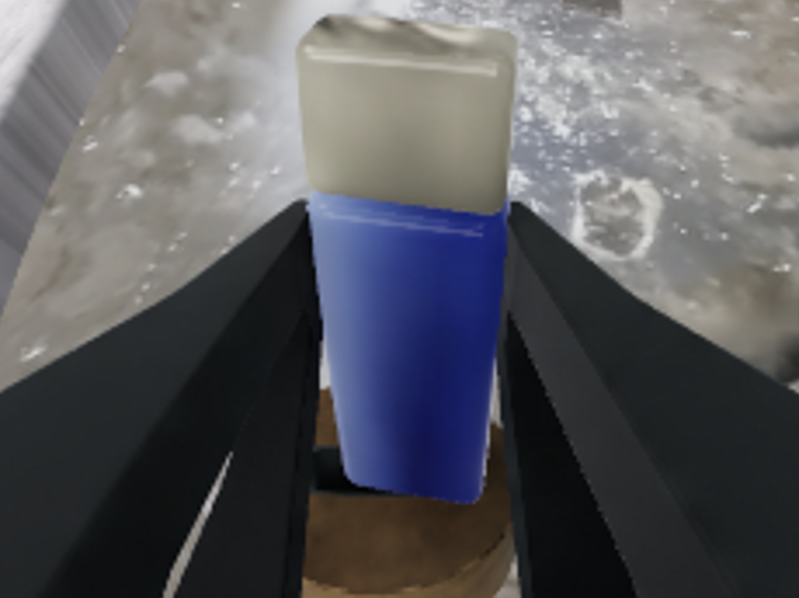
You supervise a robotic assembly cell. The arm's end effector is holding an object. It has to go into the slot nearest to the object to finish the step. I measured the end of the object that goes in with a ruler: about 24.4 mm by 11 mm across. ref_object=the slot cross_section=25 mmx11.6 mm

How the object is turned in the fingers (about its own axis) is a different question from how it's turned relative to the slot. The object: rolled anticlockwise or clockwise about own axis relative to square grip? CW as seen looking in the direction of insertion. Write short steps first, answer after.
Across its leading end, its midline runs from x=351, y=463 to x=481, y=486
Square in the fingers, that would run from x=349, y=474 to x=481, y=474
So it's rolled about 12° clockwise
Answer: Clockwise

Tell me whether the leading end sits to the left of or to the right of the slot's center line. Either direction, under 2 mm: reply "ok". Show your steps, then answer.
Leading end at x=415, y=475, slot at x=374, y=471
Gap along the axis ≈ 5.9 mm
Pushed straight in, it lands at x=415, y=497
Its miss has a component of 40.6 px to the right
Scale that way ≈ 5.4 px/mm
Offset = 40.6 / 5.4 = 7.5 mm
Answer: Right

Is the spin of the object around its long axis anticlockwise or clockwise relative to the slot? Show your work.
Across its leading end, its midline runs from x=351, y=463 to x=481, y=486
Matched to the slot, that would run from x=349, y=473 to x=481, y=475
So it's rolled about 11° clockwise
Answer: Clockwise

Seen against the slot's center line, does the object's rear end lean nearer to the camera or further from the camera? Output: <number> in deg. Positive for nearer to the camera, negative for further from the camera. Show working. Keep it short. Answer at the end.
If it were straight, the object would be seen about 43° from end-on
It's seen about 33° from end-on
Its rear end leans 43 - 33 = 10° nearer to the camera, so its leading end points further from the camera
Answer: 10

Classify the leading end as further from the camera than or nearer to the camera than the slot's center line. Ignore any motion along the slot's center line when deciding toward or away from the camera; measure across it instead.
Nearer

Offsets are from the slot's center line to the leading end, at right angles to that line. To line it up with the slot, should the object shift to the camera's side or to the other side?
the other side

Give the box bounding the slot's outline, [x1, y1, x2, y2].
[307, 448, 440, 494]

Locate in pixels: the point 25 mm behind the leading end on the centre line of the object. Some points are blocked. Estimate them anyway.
x=415, y=385

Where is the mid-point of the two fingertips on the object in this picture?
x=408, y=239

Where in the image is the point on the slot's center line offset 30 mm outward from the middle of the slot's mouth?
x=365, y=345

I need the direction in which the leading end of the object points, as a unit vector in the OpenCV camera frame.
[-0.05, 0.83, 0.55]

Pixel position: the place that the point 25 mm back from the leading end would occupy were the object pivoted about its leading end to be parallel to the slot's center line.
x=413, y=365

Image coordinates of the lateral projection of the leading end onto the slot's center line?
x=372, y=449
